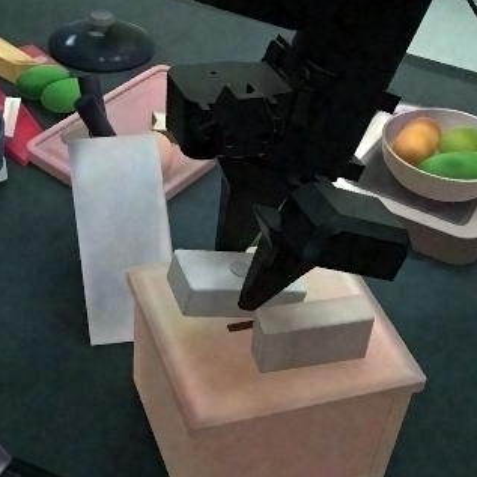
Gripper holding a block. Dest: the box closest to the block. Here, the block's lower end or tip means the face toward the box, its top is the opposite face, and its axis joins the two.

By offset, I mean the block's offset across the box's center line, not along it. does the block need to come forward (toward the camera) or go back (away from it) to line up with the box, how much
back, 6.5 mm

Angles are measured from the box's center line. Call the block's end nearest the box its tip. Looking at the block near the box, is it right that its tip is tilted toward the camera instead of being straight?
Yes

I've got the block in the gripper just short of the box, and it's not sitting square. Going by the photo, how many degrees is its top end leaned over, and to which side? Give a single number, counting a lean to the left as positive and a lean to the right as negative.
-11.8°

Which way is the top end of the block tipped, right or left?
It's tipped right.

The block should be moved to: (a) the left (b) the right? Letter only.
b
